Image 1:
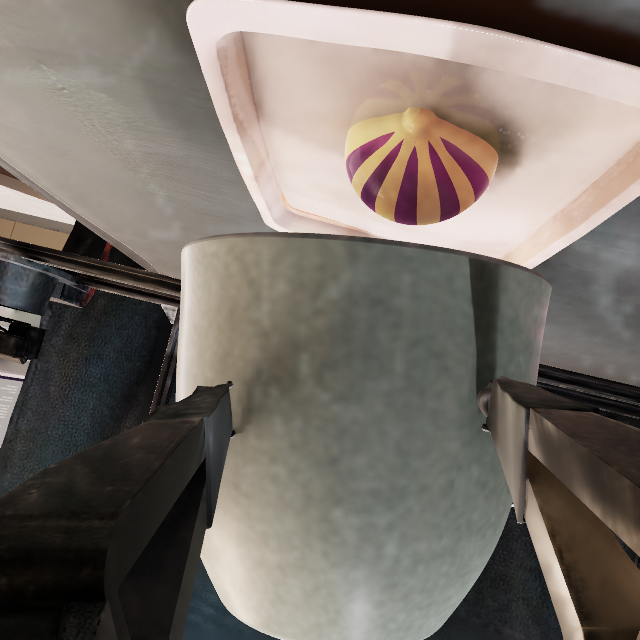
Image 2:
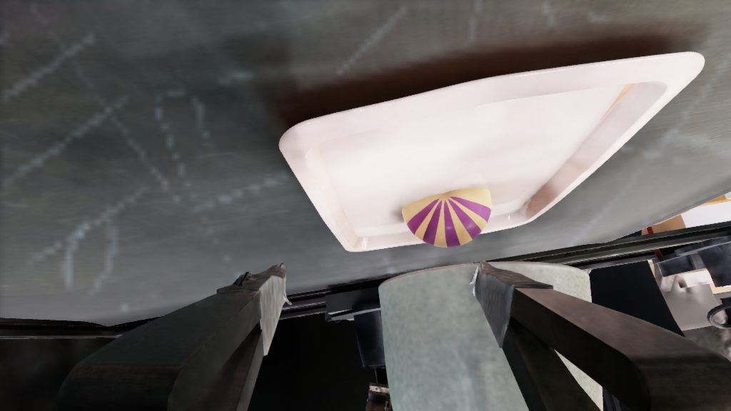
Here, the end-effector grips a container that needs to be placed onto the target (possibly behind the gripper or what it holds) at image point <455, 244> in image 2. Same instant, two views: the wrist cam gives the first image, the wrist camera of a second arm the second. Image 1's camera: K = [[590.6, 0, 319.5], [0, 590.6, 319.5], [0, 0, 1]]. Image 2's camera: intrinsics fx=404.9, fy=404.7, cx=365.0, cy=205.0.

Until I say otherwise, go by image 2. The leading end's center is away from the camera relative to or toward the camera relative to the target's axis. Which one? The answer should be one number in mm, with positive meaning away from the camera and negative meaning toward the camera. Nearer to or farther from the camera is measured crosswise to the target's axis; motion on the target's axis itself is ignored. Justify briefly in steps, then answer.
Image 2: leading end at [478, 283], target at [455, 244]
Image 1: leading end at [362, 272], target at [403, 219]
Let g be the gap along the axis, d the offset away from image 2's camera, and s the offset to the right in image 2
s ≈ 8.5 mm
In image 2 it looks 26.6 mm out along the axis: 0.98 g + 0.18 d = 26.6
In image 1 it looks 20.9 mm out along the axis: 0.95 g - 0.32 d + 0.04 s = 20.9
Solving: g = 25.2 mm, d = 10.6 mm
So: 10.6
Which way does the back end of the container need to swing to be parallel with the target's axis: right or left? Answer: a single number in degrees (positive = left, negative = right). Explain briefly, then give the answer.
Leading end at [478, 283]
50 mm back along its center line: [487, 370]
If it were straight, that would be at [498, 368]
The difference has a component of 10.8 px left
At about 1.76 px/mm, that's 10.8 / 1.76 = 6.1 mm
Its back end leans asin(6.1 / 50) = 7° that way, so its leading end points right
So: -7
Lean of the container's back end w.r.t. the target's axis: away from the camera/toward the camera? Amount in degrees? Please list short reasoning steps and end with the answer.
If it were straight, the container would be seen about 85° from end-on
It's seen about 80° from end-on
Its back end leans 85 - 80 = 5° toward the camera, so its leading end points away from the camera
So: toward, 5 degrees
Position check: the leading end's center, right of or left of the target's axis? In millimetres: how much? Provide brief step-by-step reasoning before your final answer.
Leading end at [478, 283], target at [455, 244]
Gap along the axis ≈ 25.1 mm
Pushed straight on, it lands at [469, 245]
Its miss has a component of 13.7 px right
Scale that way ≈ 1.61 px/mm
Offset = 13.7 / 1.61 = 8.5 mm
So: right, 8.5 mm
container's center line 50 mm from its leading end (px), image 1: [348, 415]
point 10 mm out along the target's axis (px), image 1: [397, 245]
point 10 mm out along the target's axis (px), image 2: [458, 260]
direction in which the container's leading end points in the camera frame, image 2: [-0.01, -0.93, 0.37]
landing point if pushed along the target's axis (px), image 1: [378, 205]
